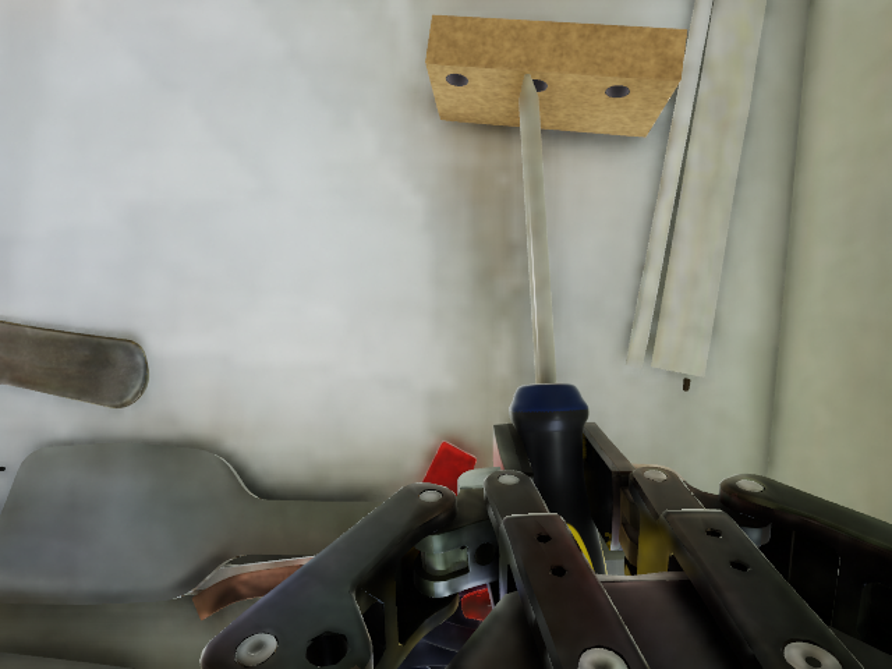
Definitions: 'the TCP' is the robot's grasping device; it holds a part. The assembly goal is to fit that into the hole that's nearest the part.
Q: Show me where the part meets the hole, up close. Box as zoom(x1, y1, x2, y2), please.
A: zoom(410, 10, 570, 170)
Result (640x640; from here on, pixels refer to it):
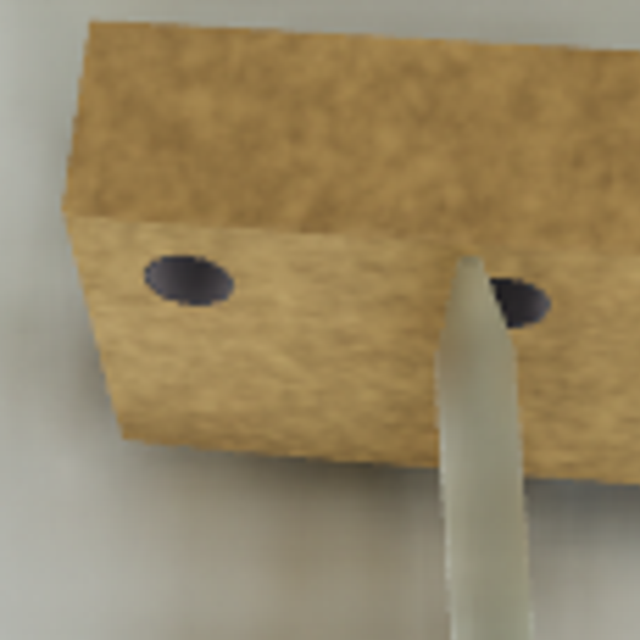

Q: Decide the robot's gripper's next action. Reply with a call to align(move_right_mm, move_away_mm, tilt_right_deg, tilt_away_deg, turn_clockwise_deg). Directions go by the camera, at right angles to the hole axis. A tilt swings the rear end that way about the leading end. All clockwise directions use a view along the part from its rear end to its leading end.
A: align(3.3, 8.5, -11, 3, 0)

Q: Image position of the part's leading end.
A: (468, 262)

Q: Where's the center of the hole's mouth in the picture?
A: (502, 303)

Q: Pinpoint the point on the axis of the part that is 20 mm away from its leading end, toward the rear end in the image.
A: (484, 495)

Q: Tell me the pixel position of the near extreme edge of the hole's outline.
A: (506, 280)

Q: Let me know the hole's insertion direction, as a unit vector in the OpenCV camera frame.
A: [0.14, -0.99, 0.05]

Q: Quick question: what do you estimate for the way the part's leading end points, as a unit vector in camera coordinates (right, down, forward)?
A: [-0.05, -0.99, 0.11]

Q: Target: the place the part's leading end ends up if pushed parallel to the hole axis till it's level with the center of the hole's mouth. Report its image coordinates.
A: (471, 244)

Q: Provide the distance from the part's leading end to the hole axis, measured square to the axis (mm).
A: 9 mm

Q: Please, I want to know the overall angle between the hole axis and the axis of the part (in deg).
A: 11°
